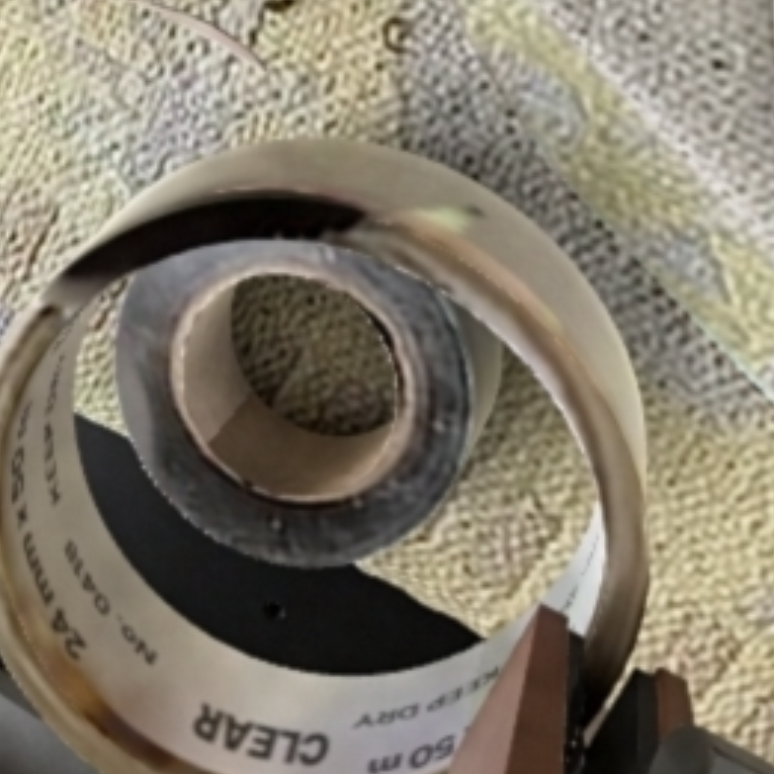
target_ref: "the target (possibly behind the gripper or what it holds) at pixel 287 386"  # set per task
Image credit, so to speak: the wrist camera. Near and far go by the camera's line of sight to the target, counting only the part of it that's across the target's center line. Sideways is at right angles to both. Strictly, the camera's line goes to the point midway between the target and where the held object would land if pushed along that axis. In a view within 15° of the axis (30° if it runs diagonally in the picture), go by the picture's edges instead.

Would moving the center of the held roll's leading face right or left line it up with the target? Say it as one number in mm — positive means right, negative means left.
-10.2

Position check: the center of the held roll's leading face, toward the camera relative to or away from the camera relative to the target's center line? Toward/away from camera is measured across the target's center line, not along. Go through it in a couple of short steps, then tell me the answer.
Leading end at (333, 428), target at (287, 386)
Gap along the axis ≈ 30.9 mm
Pushed straight on, it lands at (387, 339)
Its miss has a component of 96.6 px toward the camera
Scale that way ≈ 5.01 px/mm
Offset = 96.6 / 5.01 = 19.3 mm
Answer: toward

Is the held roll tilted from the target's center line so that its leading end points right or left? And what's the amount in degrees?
left, 5 deg

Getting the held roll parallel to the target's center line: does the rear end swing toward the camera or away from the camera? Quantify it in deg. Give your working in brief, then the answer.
Leading end at (333, 428)
20 mm back along its center line: (307, 498)
If it were straight, that would be at (290, 501)
The difference has a component of 11.6 px toward the camera
At about 6.17 px/mm, that's 11.6 / 6.17 = 1.9 mm
Its rear end leans asin(1.9 / 20) = 5° that way, so its leading end points away from the camera
Answer: away, 5 deg

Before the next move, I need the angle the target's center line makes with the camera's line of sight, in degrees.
34 deg

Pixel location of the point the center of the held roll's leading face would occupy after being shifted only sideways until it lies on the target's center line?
(221, 480)
